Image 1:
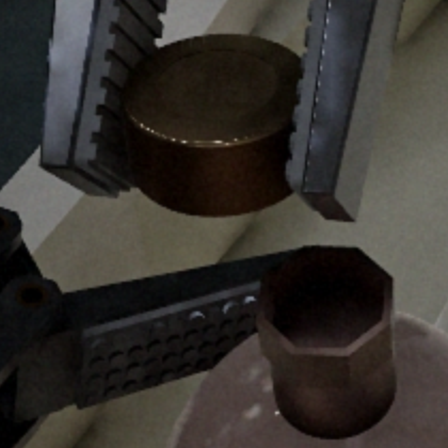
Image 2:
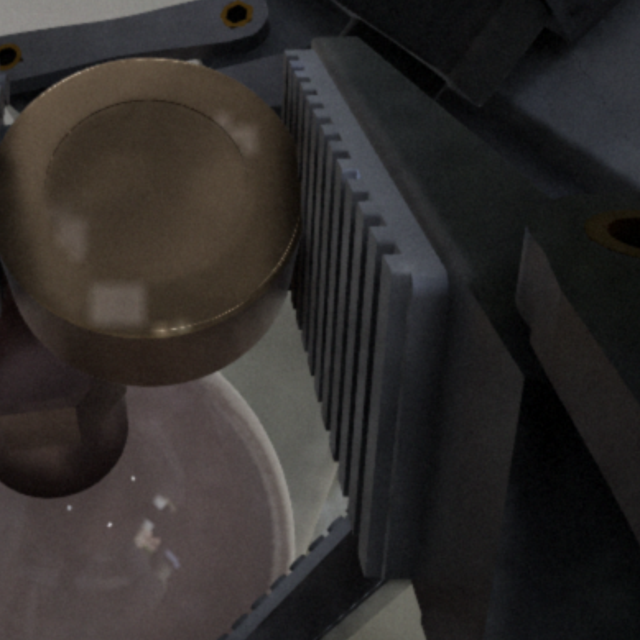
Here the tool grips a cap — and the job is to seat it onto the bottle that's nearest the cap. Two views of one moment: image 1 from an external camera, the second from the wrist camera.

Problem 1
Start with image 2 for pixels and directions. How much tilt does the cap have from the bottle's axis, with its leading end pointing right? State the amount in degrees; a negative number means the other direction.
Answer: 1
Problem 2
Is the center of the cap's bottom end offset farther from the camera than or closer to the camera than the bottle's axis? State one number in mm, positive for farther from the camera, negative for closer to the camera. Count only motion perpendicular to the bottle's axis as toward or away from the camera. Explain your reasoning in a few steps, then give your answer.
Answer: Image 2: leading end at (150, 254), bottle at (32, 333)
Image 1: leading end at (224, 159), bottle at (324, 298)
Let g be the gap along the axis, d the offset away from image 2's camera, and s the offset to the right in image 2
s ≈ 14.5 mm
In image 2 it looks 5.1 mm out along the axis: 0.54 g + 0.84 d - 0.09 s = 5.1
In image 1 it looks 23.5 mm out along the axis: 0.59 g - 0.8 d + 0.11 s = 23.5
Solving: g = 25.4 mm, d = -8.7 mm
=> -8.7
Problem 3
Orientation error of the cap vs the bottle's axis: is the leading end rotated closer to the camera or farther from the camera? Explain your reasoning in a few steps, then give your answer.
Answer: If it were straight, the cap would be seen about 36° from end-on
It's seen about 26° from end-on
Its top leans 36 - 26 = 10° closer to the camera, so its leading end points farther from the camera
=> farther
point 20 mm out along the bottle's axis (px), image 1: (316, 222)
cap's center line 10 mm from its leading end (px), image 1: (219, 107)
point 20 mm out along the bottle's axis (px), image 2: (10, 239)
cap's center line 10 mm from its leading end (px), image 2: (148, 208)
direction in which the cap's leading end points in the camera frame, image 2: [0.00, 0.41, 0.91]
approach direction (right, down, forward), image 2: [0.01, 0.57, 0.82]
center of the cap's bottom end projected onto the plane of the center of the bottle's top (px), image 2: (156, 374)
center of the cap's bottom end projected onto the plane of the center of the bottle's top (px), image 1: (241, 258)
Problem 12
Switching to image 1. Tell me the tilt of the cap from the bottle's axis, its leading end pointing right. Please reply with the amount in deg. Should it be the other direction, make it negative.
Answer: -3
